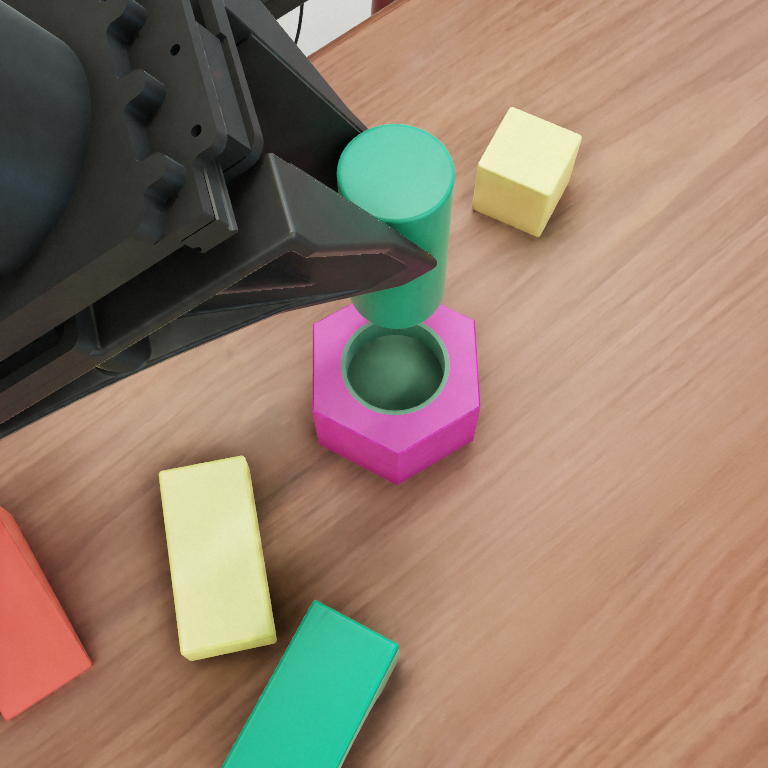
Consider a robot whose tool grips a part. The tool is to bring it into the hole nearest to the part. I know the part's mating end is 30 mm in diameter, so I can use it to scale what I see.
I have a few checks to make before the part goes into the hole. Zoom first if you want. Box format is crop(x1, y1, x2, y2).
crop(180, 90, 540, 450)
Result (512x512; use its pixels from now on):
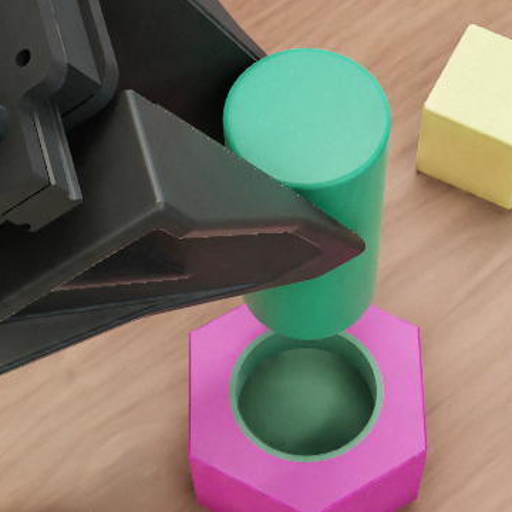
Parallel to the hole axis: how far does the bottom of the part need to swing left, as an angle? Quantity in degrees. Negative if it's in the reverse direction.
-1
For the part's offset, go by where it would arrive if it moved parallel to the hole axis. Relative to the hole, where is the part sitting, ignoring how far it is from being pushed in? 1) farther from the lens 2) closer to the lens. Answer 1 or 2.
1
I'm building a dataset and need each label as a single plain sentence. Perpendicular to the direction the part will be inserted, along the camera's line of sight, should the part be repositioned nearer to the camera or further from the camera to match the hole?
It should be repositioned nearer to the camera.
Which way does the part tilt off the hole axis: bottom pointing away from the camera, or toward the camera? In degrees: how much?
0°
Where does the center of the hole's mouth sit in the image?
x=306, y=390
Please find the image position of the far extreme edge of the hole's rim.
x=306, y=326
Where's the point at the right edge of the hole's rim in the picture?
x=376, y=390
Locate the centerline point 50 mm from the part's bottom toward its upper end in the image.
x=312, y=148
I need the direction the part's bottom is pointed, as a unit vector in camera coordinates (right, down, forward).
[0.00, 0.39, 0.92]
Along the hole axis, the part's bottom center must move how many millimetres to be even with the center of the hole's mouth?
24 mm
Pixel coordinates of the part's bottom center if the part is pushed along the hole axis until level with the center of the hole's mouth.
x=307, y=328
